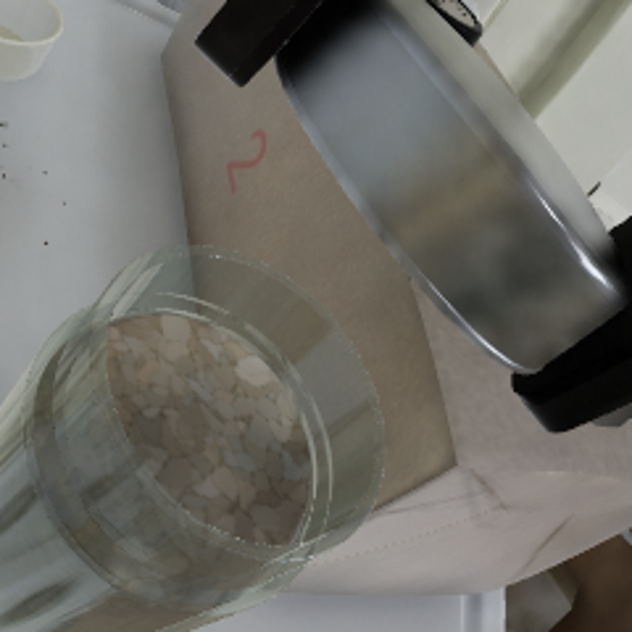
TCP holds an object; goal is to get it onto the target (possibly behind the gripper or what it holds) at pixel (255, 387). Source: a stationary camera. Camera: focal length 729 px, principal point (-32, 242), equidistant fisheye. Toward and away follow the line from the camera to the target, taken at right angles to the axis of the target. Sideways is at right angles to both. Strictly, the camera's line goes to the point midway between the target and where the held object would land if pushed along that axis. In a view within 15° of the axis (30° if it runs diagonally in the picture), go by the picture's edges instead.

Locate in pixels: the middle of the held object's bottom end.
(422, 190)

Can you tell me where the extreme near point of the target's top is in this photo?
(141, 486)

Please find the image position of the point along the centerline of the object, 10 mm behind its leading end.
(489, 129)

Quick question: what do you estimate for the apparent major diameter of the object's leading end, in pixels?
424 px

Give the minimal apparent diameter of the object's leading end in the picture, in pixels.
105 px

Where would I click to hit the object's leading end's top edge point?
(287, 34)

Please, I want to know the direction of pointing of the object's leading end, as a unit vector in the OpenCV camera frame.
[-0.46, 0.59, 0.67]

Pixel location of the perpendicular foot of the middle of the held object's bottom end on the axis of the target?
(389, 262)

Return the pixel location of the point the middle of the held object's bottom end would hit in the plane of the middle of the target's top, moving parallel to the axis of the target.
(307, 309)

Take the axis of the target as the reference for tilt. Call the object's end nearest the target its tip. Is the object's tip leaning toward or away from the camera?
It's leaning toward the camera.

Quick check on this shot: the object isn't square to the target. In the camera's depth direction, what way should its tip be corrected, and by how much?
Away from the camera, 10°

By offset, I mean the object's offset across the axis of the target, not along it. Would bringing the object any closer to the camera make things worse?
No

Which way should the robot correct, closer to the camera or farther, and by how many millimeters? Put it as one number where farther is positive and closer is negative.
-16.1 mm
